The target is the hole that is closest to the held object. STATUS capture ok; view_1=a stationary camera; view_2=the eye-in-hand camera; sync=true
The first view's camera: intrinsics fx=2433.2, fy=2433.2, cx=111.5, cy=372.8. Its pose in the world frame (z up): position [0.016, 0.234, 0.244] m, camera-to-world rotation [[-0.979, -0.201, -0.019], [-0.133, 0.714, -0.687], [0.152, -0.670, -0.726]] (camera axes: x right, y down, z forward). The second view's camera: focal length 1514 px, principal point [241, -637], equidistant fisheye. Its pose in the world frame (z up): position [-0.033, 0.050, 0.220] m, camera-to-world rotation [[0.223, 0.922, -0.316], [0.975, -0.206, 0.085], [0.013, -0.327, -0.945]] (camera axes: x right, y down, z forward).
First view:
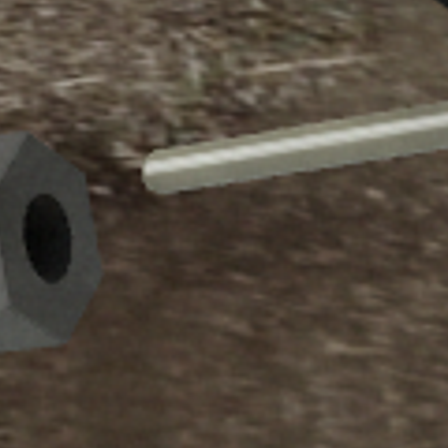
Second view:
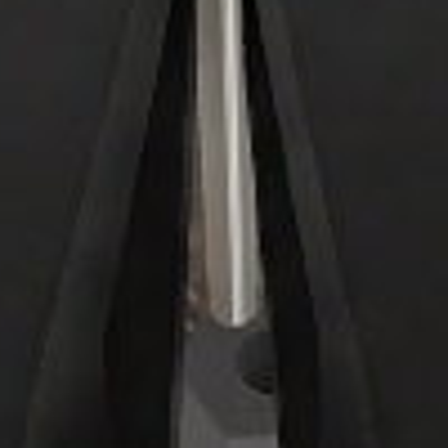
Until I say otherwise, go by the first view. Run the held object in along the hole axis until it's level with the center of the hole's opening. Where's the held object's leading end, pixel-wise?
[53, 188]
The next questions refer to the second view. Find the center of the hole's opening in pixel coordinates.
[283, 360]
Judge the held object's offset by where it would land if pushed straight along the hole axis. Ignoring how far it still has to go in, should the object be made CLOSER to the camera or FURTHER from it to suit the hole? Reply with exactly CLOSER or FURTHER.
FURTHER
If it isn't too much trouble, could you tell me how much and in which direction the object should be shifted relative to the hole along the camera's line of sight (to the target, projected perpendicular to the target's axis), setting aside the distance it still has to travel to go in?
3.0 mm away from the camera
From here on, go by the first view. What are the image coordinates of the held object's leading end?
[149, 173]
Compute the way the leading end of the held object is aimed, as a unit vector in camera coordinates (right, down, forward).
[-0.86, 0.10, 0.50]
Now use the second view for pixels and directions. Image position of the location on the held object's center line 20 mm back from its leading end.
[228, 177]
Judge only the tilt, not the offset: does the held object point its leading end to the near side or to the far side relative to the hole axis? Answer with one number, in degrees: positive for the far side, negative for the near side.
0
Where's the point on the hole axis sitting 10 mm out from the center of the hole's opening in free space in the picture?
[284, 303]
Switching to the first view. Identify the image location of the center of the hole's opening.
[48, 237]
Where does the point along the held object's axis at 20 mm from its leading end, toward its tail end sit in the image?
[320, 145]
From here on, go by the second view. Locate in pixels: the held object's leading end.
[233, 313]
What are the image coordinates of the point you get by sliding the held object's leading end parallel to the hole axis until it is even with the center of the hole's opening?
[235, 383]
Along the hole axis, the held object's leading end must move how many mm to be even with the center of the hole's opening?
12.1 mm
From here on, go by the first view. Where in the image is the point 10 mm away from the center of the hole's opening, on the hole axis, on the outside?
[128, 226]
